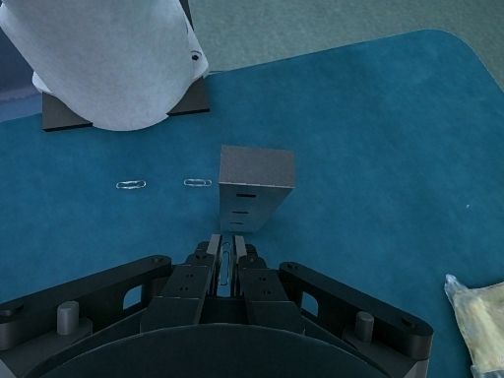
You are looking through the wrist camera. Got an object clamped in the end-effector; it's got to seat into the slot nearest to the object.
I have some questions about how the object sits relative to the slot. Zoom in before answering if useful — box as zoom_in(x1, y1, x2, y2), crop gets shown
zoom_in(160, 200, 280, 320)
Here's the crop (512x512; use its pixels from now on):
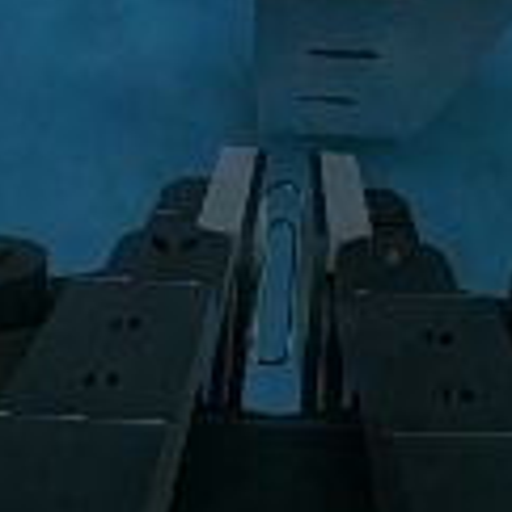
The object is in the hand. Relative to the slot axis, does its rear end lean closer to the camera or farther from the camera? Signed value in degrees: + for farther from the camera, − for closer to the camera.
-15
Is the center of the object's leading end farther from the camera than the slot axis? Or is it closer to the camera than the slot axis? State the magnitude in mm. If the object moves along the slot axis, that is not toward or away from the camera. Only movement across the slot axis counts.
Hard to tell from this view: somewhere between 6.0 mm closer and 7.0 mm farther. A closer look or another angle would help.
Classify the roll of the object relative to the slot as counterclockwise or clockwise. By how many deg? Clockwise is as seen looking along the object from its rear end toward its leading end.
Unclear from this view: somewhere between 19° clockwise and 22° counterclockwise. A closer look or another angle would help.
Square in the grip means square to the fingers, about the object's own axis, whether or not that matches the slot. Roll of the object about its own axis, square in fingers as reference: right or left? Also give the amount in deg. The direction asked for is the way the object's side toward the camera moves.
Can't tell exactly from this view: probably between 22° left and 19° right. A closer look or another angle would help.
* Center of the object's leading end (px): (285, 181)
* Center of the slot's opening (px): (343, 54)
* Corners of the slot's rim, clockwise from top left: (308, 48), (381, 52), (378, 59), (307, 55)
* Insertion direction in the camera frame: [0.03, -0.95, 0.31]
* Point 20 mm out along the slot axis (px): (337, 179)
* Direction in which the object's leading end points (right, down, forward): [0.01, -0.84, 0.54]
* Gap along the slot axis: 20.7 mm
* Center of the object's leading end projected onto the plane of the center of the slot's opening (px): (293, 51)
